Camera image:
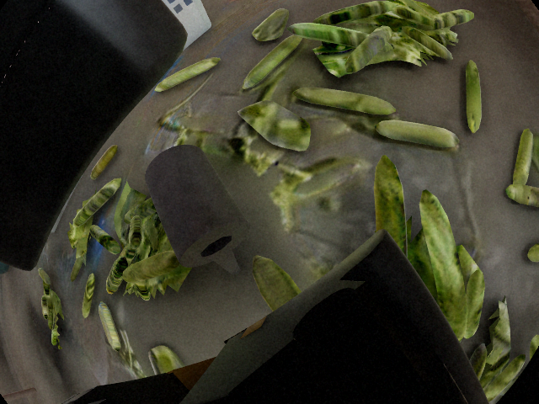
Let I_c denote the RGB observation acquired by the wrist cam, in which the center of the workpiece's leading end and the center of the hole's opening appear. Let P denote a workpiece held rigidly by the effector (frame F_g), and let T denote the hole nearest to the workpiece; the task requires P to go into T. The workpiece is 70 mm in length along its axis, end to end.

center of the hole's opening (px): [216, 246]
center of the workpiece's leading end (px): [254, 256]
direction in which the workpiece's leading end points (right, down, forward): [-0.57, -0.75, 0.34]
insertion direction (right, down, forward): [-0.55, -0.75, 0.36]
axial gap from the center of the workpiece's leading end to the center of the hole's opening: 9.6 mm
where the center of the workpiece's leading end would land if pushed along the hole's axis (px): [242, 237]
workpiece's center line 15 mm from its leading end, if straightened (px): [275, 287]

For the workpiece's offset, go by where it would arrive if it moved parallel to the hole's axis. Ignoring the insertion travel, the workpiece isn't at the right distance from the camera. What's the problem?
It's too far from the camera.

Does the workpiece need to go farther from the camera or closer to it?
Closer to the camera, by 6.3 mm.

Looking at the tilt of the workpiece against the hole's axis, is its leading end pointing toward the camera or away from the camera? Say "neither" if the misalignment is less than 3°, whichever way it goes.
neither

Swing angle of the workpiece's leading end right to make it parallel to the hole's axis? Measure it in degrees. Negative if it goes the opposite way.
1.2
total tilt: 1.6°
